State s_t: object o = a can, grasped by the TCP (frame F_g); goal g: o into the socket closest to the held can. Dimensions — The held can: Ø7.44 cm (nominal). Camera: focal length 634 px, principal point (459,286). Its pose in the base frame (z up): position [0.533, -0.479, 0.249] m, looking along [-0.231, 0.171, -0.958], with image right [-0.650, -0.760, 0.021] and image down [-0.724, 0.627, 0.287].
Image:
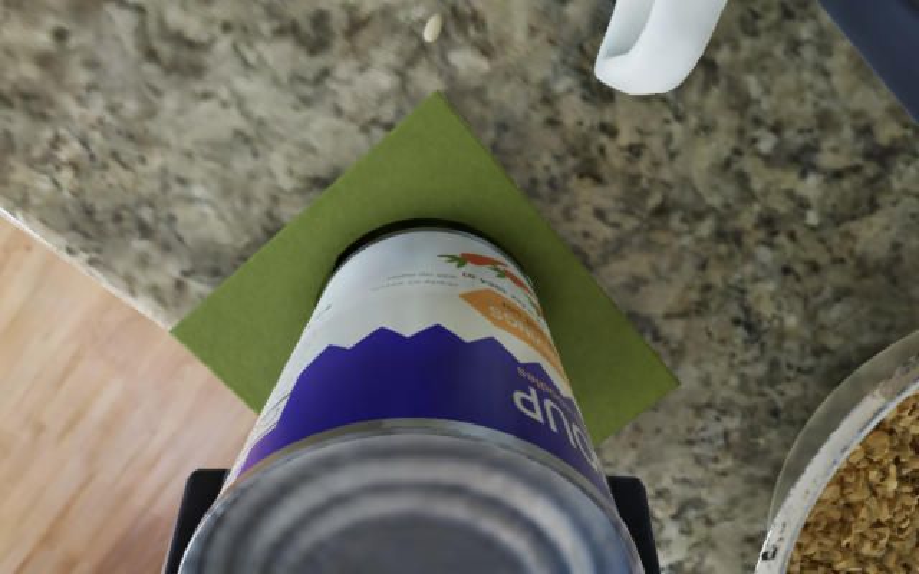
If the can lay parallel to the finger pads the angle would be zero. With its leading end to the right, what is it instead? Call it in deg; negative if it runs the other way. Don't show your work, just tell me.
0.8
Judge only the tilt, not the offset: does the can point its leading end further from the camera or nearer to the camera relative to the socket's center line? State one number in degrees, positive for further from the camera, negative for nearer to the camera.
-3.1
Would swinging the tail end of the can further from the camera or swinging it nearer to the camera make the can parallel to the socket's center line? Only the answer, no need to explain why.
nearer
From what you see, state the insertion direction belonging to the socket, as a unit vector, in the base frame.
[0.00, 0.00, -1.00]
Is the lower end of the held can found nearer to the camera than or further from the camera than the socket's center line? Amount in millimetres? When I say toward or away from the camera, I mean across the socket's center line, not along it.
0.7 mm further
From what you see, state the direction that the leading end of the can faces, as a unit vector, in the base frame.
[0.04, -0.03, -1.00]
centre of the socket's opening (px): (427,330)
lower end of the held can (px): (429,338)
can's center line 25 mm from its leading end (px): (427,375)
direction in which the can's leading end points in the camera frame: [-0.02, -0.34, 0.94]
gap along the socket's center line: 5.5 mm
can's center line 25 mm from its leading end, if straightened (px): (427,370)
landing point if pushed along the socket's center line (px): (430,332)
